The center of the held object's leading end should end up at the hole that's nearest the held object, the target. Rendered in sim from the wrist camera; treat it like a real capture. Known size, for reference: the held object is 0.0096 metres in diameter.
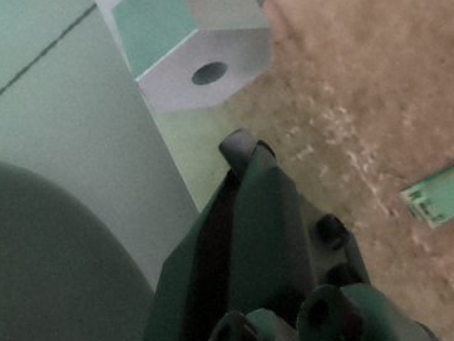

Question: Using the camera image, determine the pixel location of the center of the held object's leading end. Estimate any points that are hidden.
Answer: [232, 138]
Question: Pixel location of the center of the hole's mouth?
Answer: [209, 73]
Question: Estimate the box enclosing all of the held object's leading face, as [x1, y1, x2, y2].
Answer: [217, 127, 246, 149]
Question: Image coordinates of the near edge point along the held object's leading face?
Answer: [230, 133]
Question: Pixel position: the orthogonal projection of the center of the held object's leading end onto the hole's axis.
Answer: [237, 135]
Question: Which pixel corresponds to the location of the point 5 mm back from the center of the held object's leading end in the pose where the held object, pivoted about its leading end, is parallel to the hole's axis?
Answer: [239, 155]
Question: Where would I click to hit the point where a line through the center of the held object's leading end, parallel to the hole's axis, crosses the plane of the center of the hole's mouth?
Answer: [204, 77]
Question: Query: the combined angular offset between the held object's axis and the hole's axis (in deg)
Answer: 12
